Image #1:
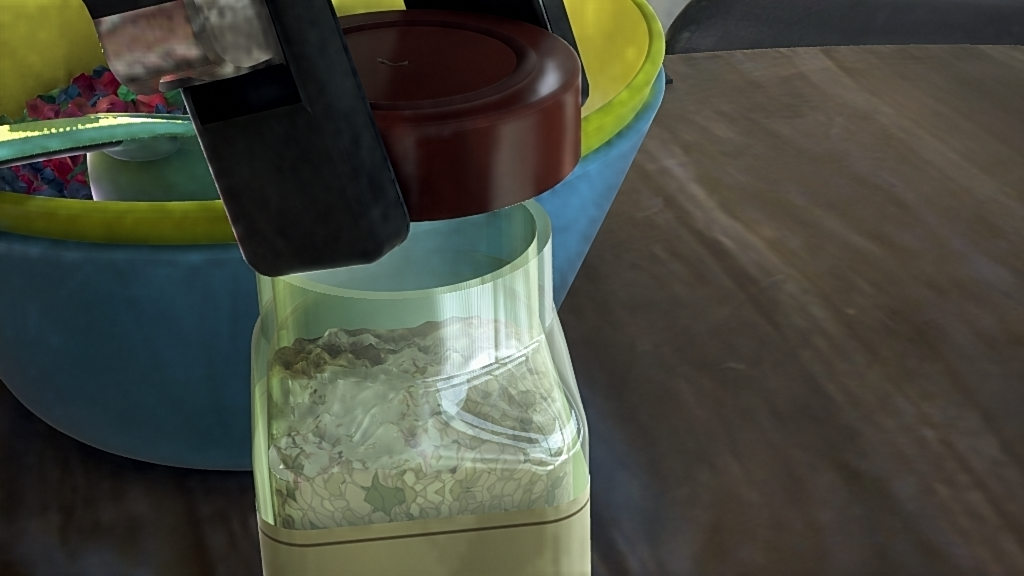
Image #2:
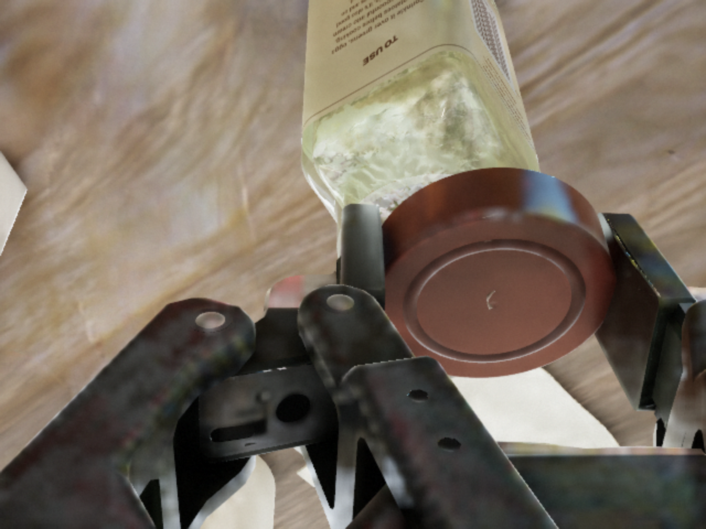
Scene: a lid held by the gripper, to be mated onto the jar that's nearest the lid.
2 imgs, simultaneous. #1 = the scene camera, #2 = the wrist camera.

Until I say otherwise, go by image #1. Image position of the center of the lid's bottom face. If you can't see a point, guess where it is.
(410, 151)
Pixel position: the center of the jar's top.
(402, 231)
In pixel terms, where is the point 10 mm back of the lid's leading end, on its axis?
(407, 80)
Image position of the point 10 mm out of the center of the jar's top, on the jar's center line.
(398, 159)
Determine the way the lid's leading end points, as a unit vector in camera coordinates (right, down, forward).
[0.02, 0.89, 0.46]
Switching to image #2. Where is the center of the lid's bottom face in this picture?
(485, 257)
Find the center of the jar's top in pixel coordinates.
(431, 247)
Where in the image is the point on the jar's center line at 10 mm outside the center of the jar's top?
(435, 283)
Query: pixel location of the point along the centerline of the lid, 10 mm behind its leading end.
(491, 295)
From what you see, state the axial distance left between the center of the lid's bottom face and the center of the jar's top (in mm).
6.7 mm
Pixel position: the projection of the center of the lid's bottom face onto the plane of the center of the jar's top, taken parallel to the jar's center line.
(481, 234)
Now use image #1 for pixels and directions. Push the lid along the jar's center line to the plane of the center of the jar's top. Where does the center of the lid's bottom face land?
(413, 198)
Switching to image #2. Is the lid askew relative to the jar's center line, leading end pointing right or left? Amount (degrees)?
0 degrees
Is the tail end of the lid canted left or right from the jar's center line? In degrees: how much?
0 degrees
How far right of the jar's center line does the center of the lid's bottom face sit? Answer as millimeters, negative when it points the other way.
+10.2
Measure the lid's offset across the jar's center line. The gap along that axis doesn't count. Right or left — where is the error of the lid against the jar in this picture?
Right
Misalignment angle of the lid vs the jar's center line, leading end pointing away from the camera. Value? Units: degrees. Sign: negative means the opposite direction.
0
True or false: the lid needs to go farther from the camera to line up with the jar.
True
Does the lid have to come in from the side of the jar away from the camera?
No
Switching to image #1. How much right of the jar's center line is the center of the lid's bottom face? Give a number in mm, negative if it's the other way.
+1.7
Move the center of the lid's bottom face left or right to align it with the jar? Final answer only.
Left
